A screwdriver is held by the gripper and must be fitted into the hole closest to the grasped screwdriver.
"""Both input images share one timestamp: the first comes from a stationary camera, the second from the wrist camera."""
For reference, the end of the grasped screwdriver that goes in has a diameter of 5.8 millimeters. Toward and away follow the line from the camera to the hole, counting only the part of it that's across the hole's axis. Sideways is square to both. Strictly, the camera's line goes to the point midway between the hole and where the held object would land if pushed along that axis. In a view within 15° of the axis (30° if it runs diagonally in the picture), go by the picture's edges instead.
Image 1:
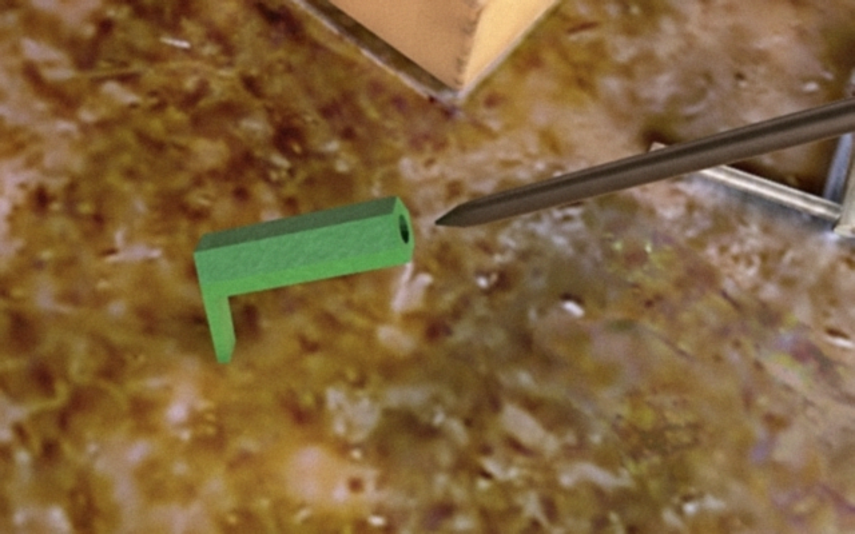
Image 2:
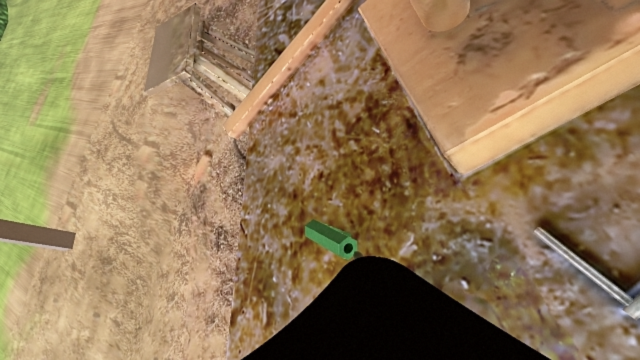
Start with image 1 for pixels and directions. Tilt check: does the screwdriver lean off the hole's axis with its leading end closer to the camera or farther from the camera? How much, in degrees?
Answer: 21° farther

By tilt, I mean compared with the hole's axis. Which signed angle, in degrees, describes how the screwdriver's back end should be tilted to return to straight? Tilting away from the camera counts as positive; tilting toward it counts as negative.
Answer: +21°
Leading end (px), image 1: (436,223)
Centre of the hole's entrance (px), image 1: (403,228)
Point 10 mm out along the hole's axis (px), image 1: (449,220)
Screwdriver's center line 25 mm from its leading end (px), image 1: (536,196)
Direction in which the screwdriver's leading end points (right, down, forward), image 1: [-0.79, 0.18, 0.59]
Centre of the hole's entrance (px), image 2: (348,248)
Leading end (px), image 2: (354,252)
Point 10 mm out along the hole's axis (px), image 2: (357,253)
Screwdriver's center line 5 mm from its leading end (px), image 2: (356,254)
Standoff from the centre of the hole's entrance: 7.1 mm
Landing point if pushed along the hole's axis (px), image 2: (348,248)
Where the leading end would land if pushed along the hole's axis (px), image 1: (404,229)

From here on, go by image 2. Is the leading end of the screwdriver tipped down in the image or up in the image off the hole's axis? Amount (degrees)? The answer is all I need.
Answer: 9° up

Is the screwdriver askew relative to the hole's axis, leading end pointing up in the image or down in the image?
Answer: Up
